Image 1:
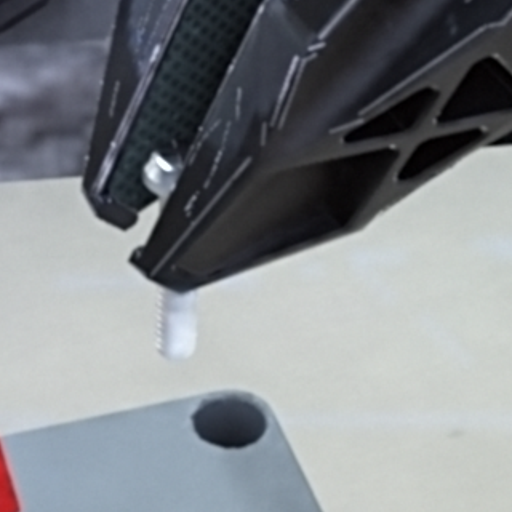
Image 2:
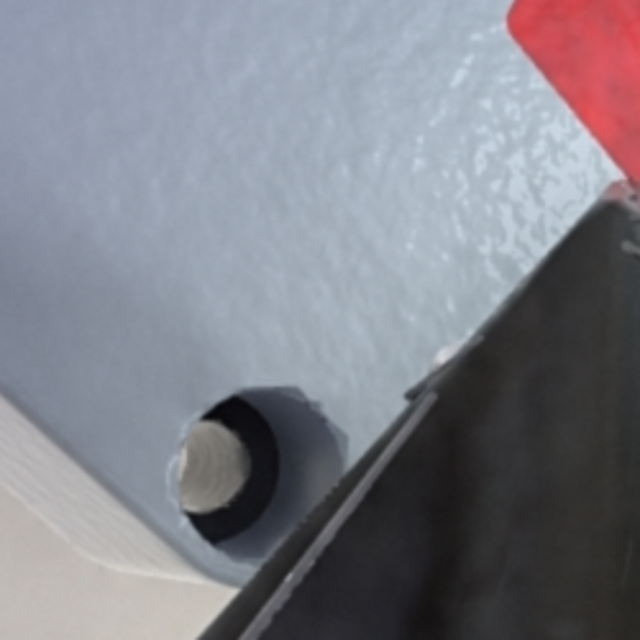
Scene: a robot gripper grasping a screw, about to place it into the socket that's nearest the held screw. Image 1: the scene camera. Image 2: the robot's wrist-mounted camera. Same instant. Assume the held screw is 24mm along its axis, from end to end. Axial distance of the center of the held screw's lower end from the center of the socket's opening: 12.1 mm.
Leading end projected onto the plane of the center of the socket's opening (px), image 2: [350, 380]
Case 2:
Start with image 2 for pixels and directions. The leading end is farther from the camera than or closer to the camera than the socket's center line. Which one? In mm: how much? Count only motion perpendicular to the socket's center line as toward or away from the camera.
4 mm farther
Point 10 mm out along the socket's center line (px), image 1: [231, 353]
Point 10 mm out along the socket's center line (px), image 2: [350, 486]
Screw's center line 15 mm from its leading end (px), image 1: [178, 230]
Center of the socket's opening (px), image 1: [230, 421]
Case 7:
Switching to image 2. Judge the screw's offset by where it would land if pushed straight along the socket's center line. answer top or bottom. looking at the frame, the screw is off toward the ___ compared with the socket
top
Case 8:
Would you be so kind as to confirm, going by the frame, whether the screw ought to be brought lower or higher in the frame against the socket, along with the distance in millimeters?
Lower, 5 mm
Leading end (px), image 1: [175, 351]
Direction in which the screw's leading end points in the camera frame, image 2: [-0.57, -0.07, 0.82]
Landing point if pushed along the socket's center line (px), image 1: [176, 433]
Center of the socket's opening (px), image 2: [265, 475]
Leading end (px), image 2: [461, 383]
